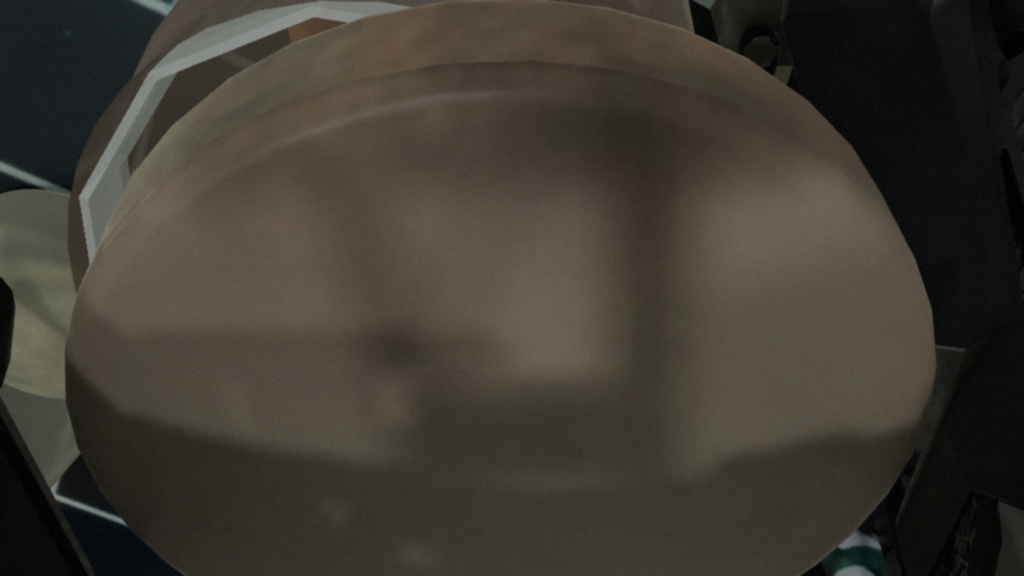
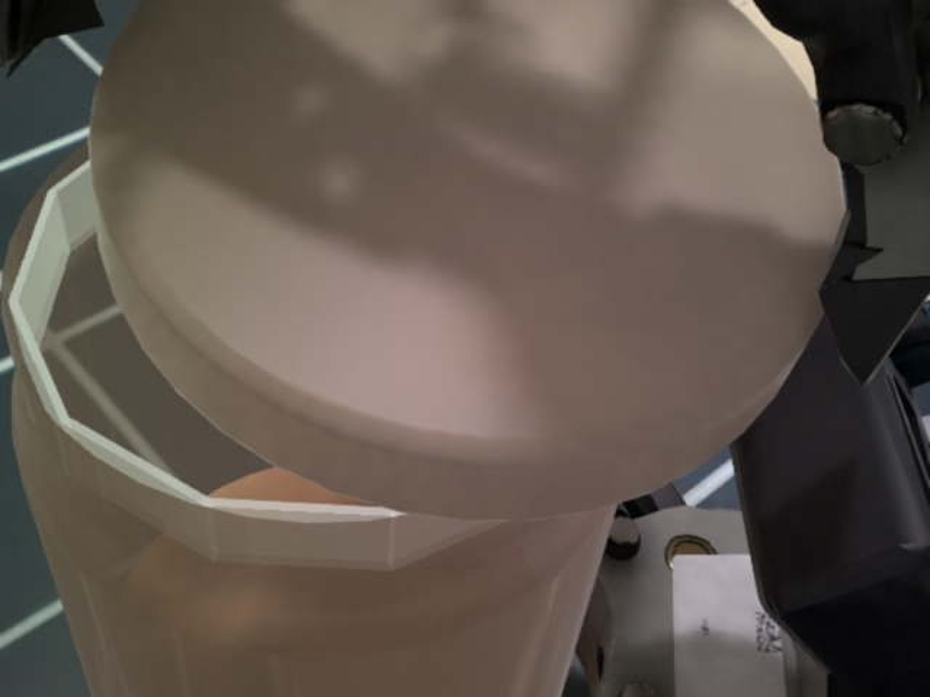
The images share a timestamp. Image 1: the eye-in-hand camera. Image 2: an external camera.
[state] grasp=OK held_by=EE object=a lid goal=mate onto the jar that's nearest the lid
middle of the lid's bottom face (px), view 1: (502, 359)
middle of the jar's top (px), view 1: (392, 316)
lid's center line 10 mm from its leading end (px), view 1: (504, 413)
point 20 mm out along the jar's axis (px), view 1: (365, 401)
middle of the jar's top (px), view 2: (334, 264)
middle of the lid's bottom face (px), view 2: (464, 206)
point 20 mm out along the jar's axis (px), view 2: (334, 168)
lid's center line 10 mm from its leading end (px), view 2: (474, 161)
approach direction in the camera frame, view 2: [-0.08, 0.66, 0.74]
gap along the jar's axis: 0.016 m
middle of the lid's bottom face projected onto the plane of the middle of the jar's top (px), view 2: (456, 281)
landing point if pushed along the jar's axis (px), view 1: (512, 292)
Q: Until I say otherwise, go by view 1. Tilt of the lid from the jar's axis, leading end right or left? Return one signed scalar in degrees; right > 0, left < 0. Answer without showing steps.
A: -8
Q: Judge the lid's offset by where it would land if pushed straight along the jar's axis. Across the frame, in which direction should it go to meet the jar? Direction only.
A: left
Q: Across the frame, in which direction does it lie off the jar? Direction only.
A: right
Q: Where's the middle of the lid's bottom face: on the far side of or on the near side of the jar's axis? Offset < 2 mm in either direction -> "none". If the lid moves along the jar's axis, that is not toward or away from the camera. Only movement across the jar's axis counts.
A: near side
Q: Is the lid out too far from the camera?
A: No
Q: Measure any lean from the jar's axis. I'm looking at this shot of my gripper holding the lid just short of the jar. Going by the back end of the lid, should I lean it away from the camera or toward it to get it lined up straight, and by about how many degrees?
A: Toward the camera, 4°
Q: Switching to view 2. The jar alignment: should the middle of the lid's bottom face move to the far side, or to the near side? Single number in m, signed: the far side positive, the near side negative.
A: 0.002
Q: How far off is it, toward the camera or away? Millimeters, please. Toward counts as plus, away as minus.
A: +2 mm
